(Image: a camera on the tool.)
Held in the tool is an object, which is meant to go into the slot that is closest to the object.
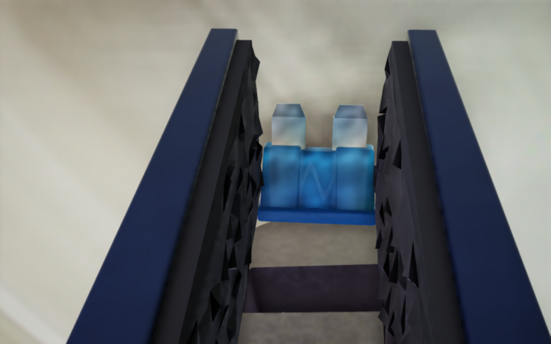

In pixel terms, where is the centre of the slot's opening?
[313, 287]

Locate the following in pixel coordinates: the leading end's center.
[316, 216]

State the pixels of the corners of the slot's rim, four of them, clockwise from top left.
[248, 267], [387, 263], [389, 311], [237, 313]

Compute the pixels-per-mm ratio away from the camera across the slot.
4.1

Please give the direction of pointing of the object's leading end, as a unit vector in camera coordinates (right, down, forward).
[0.00, 0.92, 0.39]

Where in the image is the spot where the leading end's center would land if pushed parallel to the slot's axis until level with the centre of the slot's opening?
[324, 273]

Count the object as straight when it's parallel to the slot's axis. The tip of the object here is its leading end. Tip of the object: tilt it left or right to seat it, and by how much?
Right by 8.6°

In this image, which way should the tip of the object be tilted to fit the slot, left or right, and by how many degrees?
Right, 8.6 degrees

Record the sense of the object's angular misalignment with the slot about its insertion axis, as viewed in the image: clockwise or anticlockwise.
anticlockwise

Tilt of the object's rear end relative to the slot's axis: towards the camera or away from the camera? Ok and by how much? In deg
7.8° away

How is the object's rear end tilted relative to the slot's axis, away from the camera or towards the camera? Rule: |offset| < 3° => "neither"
away

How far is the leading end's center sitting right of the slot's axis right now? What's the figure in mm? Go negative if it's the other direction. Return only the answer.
2

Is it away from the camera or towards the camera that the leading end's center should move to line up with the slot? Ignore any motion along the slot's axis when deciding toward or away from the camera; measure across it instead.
towards

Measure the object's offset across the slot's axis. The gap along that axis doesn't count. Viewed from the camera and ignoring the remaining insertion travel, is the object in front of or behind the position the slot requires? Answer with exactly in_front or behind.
behind
